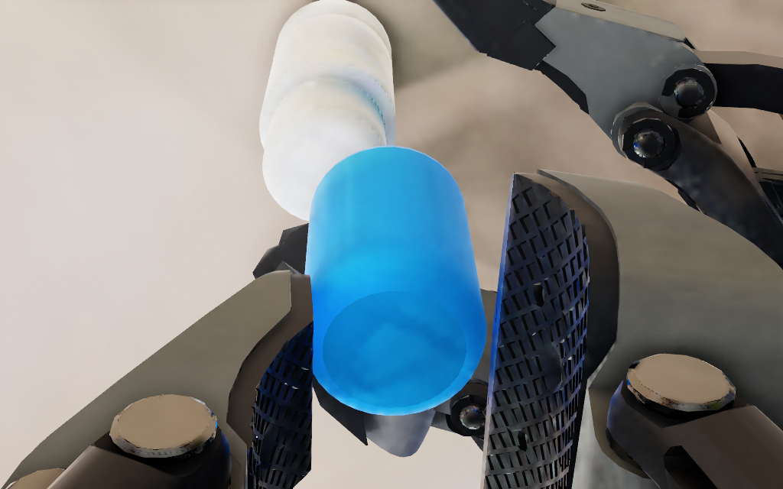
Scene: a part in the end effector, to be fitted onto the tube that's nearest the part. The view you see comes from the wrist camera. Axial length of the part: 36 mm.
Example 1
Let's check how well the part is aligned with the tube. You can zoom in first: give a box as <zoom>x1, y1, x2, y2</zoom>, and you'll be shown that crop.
<zoom>190, 0, 640, 450</zoom>
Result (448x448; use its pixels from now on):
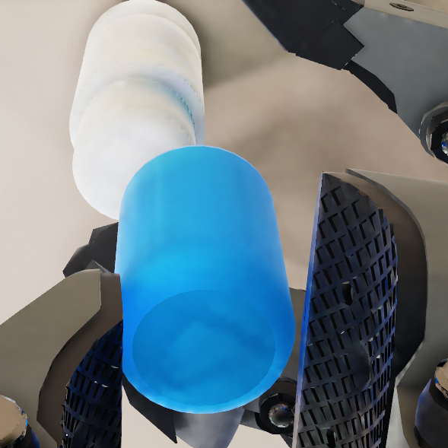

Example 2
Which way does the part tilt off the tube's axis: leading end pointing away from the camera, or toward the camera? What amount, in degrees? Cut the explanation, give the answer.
1 degree away

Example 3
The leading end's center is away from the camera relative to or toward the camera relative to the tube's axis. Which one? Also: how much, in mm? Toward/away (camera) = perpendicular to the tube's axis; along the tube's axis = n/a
0.6 mm toward

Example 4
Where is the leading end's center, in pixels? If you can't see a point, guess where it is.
(197, 215)

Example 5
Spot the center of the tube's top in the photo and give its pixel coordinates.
(134, 170)

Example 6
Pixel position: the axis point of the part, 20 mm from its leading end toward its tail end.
(200, 282)

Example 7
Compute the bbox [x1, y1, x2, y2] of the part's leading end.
[120, 144, 274, 280]

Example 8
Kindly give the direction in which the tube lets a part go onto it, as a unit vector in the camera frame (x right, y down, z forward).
[-0.03, -0.51, 0.86]

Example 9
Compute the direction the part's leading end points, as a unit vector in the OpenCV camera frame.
[-0.03, -0.50, 0.87]

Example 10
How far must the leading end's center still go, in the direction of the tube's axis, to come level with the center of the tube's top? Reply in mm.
16.6 mm

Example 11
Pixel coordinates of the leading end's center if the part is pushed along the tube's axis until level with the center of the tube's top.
(194, 169)

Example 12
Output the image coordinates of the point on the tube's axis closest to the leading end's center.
(131, 217)
